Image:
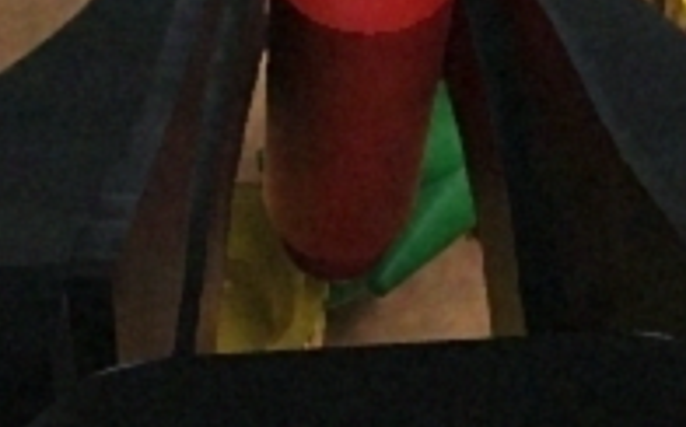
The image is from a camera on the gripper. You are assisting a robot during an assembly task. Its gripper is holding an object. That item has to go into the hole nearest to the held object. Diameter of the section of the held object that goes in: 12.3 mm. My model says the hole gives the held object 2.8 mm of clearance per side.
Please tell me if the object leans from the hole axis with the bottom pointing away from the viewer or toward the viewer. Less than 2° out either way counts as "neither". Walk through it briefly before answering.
If it were straight, the object would be seen about 26° from end-on
It's seen about 26° from end-on
Its rear end leans 26 - 26 = 0°
Final answer: neither
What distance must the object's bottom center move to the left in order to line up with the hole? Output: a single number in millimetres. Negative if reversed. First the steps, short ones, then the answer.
Bottom at [335, 233], hole at [219, 280]
Gap along the axis ≈ 5.1 mm
Pushed straight in, it lands at [332, 254]
Its miss has a component of 111.7 px to the right
Scale that way ≈ 9.0 px/mm
Offset = 111.7 / 9.0 = 12.4 mm
Final answer: 12.4
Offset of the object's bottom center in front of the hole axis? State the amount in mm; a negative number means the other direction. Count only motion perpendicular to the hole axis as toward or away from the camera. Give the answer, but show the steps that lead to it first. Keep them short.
Bottom at [335, 233], hole at [219, 280]
Gap along the axis ≈ 5.1 mm
Pushed straight in, it lands at [332, 254]
Its miss has a component of 27.8 px away from the viewer
Scale that way ≈ 8.83 px/mm
Offset = 27.8 / 8.83 = 3.1 mm
Final answer: -3.1
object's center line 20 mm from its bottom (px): [345, 139]
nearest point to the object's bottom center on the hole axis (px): [219, 259]
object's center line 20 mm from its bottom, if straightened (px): [346, 140]
